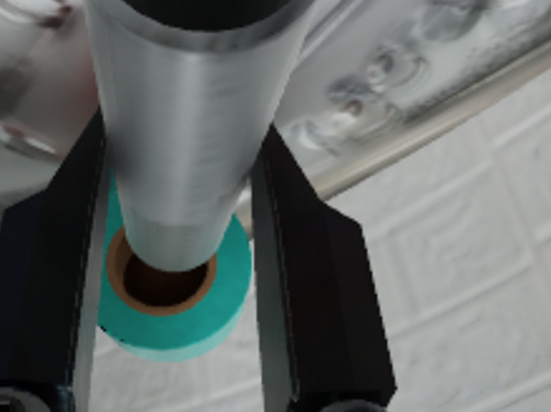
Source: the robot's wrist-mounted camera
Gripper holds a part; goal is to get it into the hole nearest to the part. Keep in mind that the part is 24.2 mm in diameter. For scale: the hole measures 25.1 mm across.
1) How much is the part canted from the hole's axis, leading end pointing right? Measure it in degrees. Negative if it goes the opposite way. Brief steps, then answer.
Leading end at (174, 224)
50 mm back along its center line: (180, 166)
If it were straight, that would be at (161, 149)
The difference has a component of 18.6 px right
At about 5.47 px/mm, that's 18.6 / 5.47 = 3.4 mm
Its back end leans asin(3.4 / 50) = 4° that way, so its leading end points left
Final answer: -4

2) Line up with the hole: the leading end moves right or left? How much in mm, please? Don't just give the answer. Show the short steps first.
Leading end at (174, 224), hole at (161, 262)
Gap along the axis ≈ 20.5 mm
Pushed straight in, it lands at (177, 244)
Its miss has a component of 16.3 px right
Scale that way ≈ 3.72 px/mm
Offset = 16.3 / 3.72 = 4.4 mm
Final answer: 4.4 mm left

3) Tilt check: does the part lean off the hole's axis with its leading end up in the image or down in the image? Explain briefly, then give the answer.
Leading end at (174, 224)
50 mm back along its center line: (180, 166)
If it were straight, that would be at (161, 149)
The difference has a component of 16.8 px down in the image
At about 5.03 px/mm, that's 16.8 / 5.03 = 3.3 mm
Its back end leans asin(3.3 / 50) = 4° that way, so its leading end points up in the image
Final answer: up

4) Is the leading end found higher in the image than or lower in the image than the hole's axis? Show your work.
Leading end at (174, 224), hole at (161, 262)
Gap along the axis ≈ 20.5 mm
Pushed straight in, it lands at (177, 244)
Its miss has a component of 17.7 px up in the image
Scale that way ≈ 3.52 px/mm
Offset = 17.7 / 3.52 = 5.0 mm
Final answer: higher

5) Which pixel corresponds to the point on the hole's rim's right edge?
(208, 262)

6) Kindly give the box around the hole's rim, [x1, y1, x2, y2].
[114, 218, 208, 307]

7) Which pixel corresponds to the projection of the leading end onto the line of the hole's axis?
(156, 243)
